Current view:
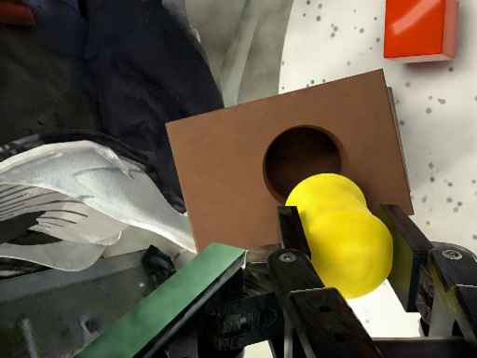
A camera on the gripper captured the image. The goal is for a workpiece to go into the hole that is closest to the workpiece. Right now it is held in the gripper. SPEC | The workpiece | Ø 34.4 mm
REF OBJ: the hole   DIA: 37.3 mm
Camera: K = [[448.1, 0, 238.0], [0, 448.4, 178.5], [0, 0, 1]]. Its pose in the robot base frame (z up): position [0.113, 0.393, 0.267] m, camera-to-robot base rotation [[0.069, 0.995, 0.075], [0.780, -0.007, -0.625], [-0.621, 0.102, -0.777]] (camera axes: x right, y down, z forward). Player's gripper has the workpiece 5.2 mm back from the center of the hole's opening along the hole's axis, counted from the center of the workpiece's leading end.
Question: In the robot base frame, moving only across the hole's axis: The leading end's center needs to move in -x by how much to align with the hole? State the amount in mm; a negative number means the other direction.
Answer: 18.6
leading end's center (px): (325, 212)
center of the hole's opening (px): (305, 168)
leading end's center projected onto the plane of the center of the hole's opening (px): (324, 210)

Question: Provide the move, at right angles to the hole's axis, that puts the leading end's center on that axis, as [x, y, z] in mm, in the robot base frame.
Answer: [-18.6, -5.8, 3.7]
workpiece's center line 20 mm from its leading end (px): (334, 231)

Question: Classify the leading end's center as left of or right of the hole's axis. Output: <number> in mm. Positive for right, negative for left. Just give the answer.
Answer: 8.1

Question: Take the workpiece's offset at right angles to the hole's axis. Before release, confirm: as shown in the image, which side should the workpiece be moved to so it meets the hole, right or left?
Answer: Left

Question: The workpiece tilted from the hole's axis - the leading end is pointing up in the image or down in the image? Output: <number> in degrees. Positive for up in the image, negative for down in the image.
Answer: 12

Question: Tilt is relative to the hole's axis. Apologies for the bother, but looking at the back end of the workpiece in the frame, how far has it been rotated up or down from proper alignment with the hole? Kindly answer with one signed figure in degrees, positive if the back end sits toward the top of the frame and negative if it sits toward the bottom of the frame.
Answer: -12°

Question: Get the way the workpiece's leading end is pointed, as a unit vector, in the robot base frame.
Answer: [-0.21, -0.59, -0.78]

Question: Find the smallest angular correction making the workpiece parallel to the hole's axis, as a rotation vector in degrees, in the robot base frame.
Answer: [4, -10, 7]
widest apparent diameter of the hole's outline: 88 px
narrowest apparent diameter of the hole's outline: 86 px

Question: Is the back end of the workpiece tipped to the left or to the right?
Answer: right

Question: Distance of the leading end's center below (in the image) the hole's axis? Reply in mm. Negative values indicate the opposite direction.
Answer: 18.1
